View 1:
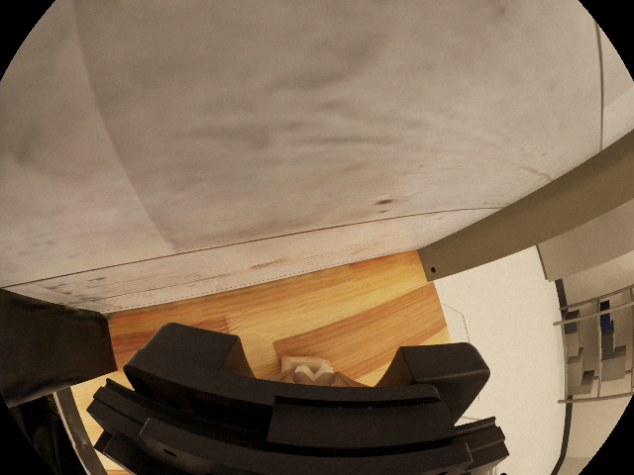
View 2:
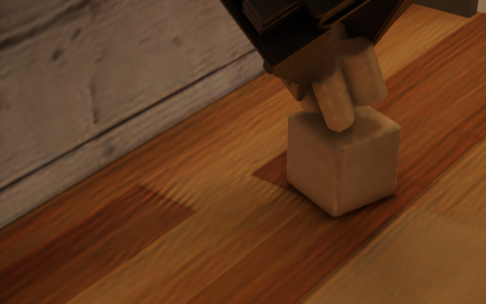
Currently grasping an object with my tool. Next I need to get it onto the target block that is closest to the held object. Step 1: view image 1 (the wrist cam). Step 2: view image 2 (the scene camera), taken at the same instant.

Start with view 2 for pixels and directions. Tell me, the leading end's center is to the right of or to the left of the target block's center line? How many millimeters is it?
0.3 mm left
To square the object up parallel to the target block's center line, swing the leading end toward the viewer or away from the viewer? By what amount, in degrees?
14.3° toward
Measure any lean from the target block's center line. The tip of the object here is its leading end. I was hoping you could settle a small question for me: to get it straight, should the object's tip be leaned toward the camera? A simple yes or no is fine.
Yes
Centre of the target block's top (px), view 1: (310, 381)
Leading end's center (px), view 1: (314, 382)
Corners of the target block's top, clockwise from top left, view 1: (291, 361), (330, 360), (329, 398), (290, 401)
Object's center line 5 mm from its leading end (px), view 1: (314, 384)
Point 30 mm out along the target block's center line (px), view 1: (327, 390)
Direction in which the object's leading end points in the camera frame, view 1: [0.01, 0.37, 0.93]
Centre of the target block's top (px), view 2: (344, 118)
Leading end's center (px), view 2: (344, 101)
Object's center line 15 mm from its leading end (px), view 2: (333, 70)
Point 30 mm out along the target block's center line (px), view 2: (348, 43)
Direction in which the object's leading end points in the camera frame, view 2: [0.32, 0.69, 0.65]
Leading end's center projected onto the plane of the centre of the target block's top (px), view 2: (343, 118)
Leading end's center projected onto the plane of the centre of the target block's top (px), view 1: (310, 380)
